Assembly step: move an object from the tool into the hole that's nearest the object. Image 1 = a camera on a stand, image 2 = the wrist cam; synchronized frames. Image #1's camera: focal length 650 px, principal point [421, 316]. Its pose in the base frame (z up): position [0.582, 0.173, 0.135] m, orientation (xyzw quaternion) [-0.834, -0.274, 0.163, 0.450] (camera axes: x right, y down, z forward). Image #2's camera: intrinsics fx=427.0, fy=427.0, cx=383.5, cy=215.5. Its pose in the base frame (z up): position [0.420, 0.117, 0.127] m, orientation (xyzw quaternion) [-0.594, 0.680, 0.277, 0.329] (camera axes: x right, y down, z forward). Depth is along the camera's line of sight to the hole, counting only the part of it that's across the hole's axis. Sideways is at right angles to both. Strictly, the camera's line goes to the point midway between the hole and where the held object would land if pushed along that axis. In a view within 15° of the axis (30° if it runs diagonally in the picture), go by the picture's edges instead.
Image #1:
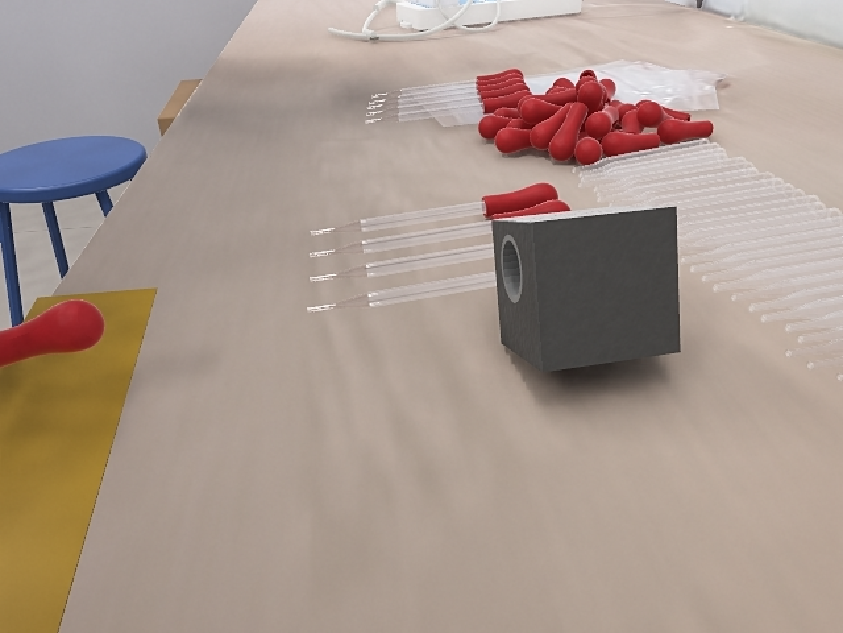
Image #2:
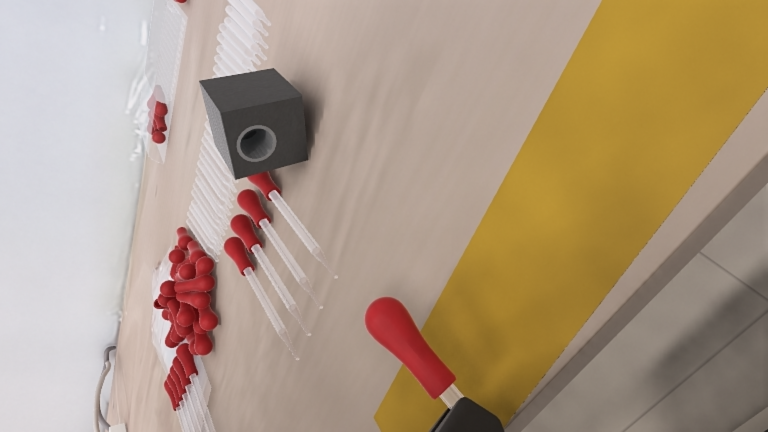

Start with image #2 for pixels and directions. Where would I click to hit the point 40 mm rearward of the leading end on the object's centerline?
[450, 395]
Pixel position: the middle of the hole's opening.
[257, 143]
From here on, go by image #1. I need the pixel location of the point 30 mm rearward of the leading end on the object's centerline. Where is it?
[14, 345]
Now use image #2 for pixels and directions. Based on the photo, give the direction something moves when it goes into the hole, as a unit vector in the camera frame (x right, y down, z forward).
[-0.52, -0.56, 0.65]
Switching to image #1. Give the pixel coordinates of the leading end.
[97, 318]
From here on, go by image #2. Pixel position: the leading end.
[372, 302]
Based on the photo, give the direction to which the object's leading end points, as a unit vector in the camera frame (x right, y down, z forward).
[-0.65, -0.69, 0.32]
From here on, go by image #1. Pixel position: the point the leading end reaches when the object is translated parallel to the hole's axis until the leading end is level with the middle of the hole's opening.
[510, 269]
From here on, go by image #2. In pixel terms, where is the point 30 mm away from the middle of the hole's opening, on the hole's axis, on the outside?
[276, 170]
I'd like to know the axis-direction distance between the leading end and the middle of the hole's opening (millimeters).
125.9 mm
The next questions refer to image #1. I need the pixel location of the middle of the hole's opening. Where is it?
[511, 268]
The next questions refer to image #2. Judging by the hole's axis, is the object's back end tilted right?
yes
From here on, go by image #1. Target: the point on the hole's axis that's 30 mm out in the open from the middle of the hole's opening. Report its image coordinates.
[419, 279]
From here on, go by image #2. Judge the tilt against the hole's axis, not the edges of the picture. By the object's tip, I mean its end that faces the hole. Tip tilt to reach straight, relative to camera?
21° away from the camera.
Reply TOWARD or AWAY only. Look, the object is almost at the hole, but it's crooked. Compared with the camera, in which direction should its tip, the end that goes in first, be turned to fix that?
AWAY
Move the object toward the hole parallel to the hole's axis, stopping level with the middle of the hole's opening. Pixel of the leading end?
[257, 144]
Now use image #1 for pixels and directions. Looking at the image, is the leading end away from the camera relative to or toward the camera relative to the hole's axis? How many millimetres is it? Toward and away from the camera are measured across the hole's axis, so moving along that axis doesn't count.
away, 0.5 mm
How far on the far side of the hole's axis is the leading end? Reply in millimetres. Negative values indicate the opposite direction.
0.5
